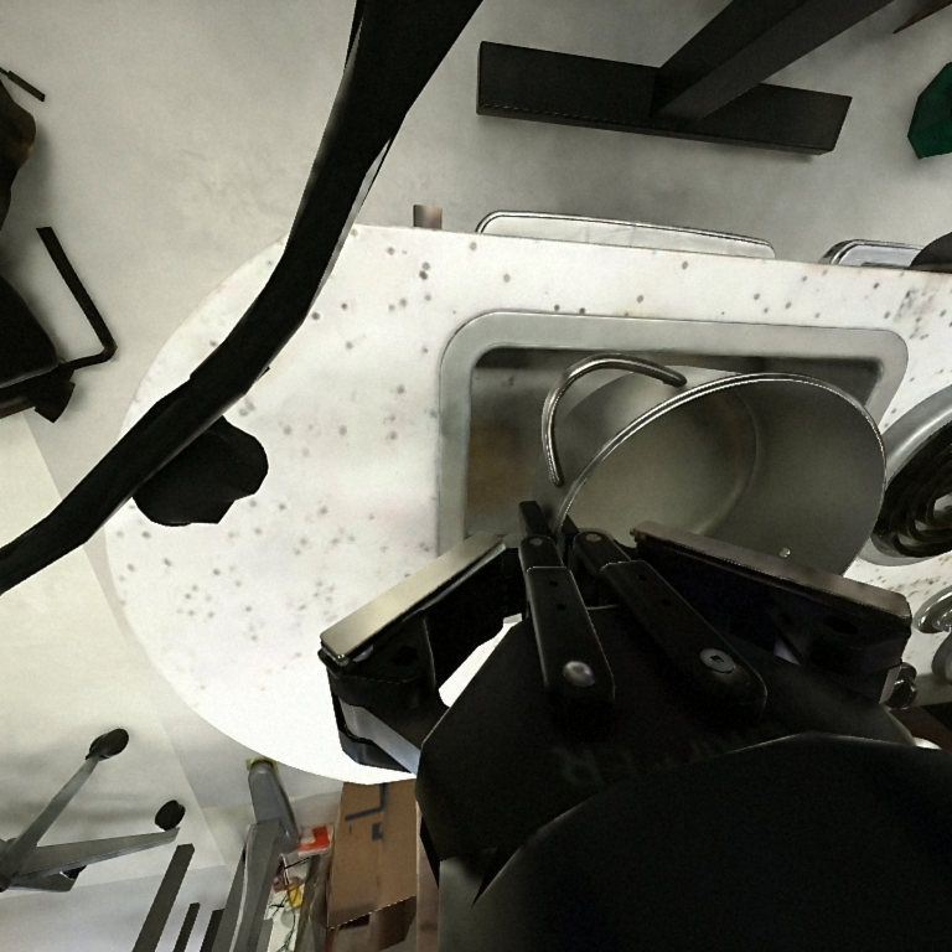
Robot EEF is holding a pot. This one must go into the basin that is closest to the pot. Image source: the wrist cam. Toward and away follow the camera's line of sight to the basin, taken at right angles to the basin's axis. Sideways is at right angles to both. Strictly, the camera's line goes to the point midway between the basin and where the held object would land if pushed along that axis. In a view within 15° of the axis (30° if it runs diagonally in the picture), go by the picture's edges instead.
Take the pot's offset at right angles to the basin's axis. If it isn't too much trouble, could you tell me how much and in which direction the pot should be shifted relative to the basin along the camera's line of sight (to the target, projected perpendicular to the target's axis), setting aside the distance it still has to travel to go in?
28.7 mm away from the camera

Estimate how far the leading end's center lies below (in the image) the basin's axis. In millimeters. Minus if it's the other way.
-0.8

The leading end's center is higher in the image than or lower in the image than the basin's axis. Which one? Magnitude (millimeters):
Higher, 0.8 mm

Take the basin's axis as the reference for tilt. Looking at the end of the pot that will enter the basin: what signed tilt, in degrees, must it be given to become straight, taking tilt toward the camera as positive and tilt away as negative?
3.1°

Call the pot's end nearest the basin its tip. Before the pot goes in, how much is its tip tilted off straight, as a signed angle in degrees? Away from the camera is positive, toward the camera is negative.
+3.1°

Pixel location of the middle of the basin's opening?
[659, 496]

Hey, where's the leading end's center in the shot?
[637, 477]

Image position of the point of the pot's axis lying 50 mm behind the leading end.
[696, 529]

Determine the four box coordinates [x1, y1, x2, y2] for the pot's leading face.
[541, 377, 734, 556]

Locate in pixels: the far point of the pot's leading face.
[695, 525]

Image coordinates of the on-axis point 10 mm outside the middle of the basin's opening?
[669, 505]

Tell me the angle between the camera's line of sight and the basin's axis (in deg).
44.7 degrees

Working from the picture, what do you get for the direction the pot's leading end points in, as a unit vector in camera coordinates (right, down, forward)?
[-0.09, -0.43, 0.90]

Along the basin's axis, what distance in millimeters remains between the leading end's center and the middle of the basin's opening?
8.5 mm

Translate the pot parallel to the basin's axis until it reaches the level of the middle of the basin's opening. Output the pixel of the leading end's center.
[629, 470]
